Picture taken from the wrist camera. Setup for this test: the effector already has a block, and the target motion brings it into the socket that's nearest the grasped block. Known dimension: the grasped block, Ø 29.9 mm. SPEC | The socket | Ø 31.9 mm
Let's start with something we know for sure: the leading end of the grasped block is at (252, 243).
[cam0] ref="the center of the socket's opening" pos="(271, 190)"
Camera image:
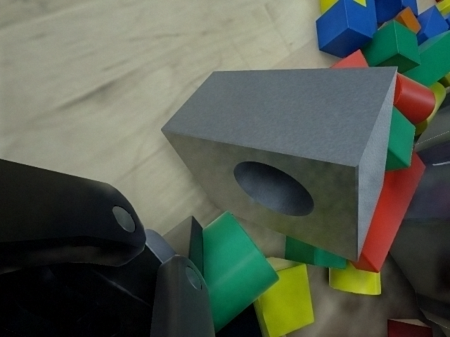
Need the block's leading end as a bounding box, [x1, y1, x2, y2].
[227, 210, 280, 278]

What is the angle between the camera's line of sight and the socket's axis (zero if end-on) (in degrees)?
63.8 deg

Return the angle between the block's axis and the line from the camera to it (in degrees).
88.6 deg

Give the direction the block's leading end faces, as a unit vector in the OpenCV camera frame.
[0.79, -0.60, 0.11]

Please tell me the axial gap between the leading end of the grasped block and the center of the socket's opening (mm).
18 mm

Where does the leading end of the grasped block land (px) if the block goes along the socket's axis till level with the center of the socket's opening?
(274, 203)

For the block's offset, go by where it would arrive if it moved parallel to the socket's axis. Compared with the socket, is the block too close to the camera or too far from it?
Too far

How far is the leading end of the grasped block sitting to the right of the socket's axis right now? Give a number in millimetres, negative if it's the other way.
3

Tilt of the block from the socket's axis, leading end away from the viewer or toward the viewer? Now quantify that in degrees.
toward, 13.3 deg

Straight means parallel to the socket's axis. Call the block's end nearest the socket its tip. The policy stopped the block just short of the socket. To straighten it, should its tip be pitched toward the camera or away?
Its tip should be pitched away from the camera.

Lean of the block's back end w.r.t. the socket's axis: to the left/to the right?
left

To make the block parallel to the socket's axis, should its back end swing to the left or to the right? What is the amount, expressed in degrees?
right, 21.9 deg
